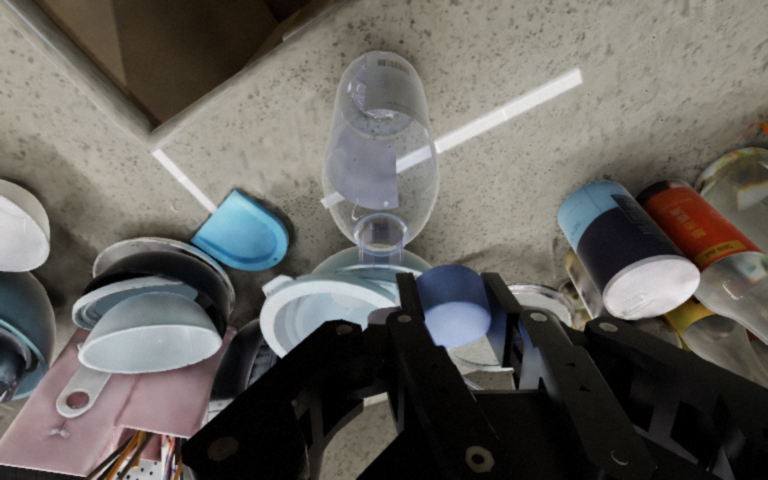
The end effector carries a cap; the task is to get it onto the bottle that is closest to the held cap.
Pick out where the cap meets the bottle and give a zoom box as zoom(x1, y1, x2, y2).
zoom(340, 110, 630, 400)
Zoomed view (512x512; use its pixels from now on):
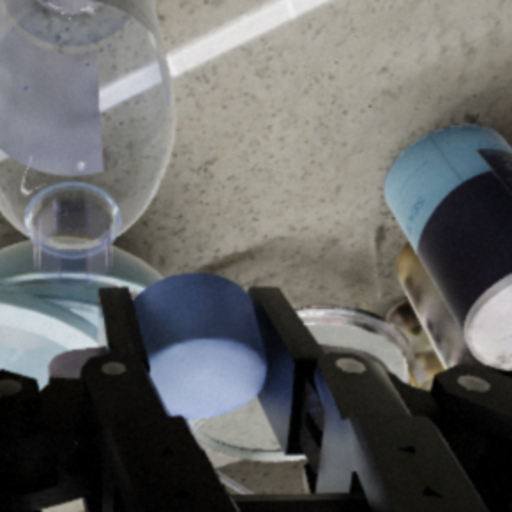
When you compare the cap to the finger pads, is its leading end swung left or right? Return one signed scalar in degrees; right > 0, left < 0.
1
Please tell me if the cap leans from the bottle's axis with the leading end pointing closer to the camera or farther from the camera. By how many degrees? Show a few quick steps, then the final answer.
If it were straight, the cap would be seen about 47° from end-on
It's seen about 49° from end-on
Its tail end leans 49 - 47 = 2° farther from the camera, so its leading end points closer to the camera
Answer: closer, 2°
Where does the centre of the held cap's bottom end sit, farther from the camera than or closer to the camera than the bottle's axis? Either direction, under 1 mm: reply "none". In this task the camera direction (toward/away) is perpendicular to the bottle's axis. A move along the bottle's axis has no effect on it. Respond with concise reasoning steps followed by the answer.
Leading end at (189, 317), bottle at (73, 258)
Gap along the axis ≈ 41.1 mm
Pushed straight on, it lands at (170, 210)
Its miss has a component of 39.1 px closer to the camera
Scale that way ≈ 2.64 px/mm
Offset = 39.1 / 2.64 = 14.8 mm
Answer: closer
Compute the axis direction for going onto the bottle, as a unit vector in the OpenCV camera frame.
[-0.01, -0.64, 0.77]
